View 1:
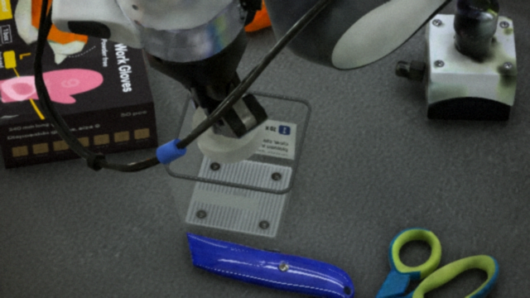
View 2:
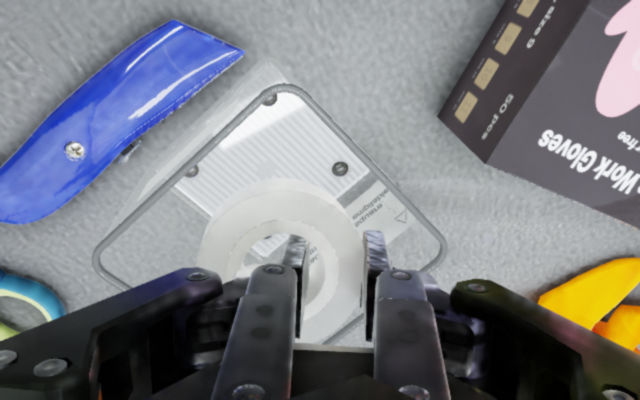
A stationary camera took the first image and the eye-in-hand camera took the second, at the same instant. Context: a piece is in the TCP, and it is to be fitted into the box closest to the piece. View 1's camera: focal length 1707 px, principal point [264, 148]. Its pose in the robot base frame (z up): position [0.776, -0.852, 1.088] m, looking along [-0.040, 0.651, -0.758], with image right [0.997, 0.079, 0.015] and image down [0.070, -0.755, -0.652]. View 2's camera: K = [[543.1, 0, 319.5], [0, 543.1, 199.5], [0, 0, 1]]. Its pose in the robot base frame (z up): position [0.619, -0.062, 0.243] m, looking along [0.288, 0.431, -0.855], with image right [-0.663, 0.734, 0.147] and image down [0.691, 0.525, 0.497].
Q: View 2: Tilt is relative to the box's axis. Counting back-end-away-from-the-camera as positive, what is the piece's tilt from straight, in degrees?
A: -16 degrees
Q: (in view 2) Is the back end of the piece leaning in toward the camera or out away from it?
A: toward
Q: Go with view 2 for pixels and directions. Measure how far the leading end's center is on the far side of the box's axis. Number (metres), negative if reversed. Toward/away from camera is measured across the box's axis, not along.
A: -0.0084
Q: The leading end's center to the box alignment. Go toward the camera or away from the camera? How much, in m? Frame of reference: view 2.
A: 0.0084 m away
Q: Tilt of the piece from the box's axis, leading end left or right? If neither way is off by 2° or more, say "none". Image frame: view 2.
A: none
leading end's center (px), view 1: [231, 133]
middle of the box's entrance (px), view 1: [239, 135]
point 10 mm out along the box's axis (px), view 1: [239, 127]
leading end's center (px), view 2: [280, 253]
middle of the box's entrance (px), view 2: [279, 258]
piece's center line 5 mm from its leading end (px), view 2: [281, 258]
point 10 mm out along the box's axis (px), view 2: [281, 275]
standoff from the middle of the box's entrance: 0.0084 m
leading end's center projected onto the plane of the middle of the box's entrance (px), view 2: [278, 239]
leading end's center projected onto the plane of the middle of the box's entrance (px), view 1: [231, 140]
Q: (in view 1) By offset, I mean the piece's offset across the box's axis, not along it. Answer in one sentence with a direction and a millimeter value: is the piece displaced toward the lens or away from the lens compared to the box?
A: It is displaced 5.0 mm toward the lens.
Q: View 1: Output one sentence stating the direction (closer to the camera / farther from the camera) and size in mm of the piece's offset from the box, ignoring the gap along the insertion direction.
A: The piece is 5.0 mm closer to the camera.
